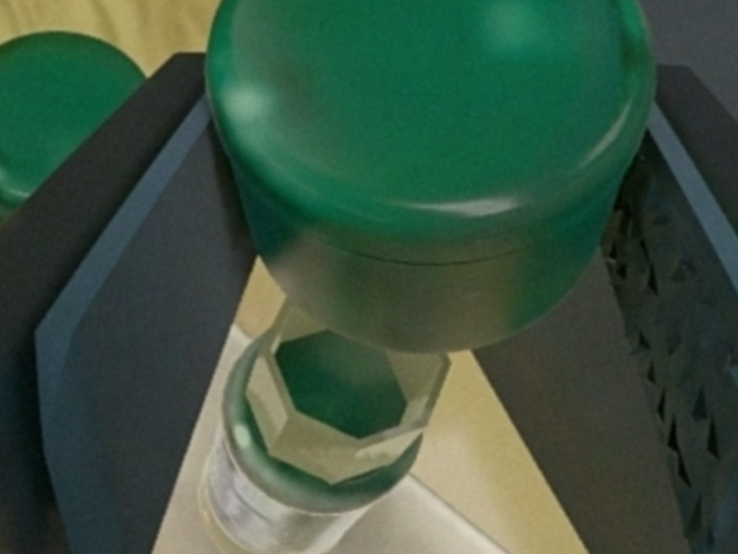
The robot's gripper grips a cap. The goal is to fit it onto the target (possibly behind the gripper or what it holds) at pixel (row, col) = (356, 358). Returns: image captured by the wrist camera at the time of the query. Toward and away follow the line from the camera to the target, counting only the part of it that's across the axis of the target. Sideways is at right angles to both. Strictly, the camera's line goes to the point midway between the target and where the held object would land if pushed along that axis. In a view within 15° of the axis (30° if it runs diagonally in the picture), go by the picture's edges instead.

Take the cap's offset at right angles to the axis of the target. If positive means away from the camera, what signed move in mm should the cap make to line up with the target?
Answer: +7 mm
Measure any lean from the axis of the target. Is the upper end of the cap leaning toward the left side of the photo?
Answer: Yes
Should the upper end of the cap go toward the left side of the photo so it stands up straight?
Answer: No
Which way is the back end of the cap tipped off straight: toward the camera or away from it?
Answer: The back end is tipped toward the camera.
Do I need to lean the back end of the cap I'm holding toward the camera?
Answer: No.
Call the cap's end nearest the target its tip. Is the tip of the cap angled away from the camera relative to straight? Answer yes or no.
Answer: yes
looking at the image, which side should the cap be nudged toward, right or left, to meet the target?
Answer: right
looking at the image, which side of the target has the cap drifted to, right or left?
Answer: left
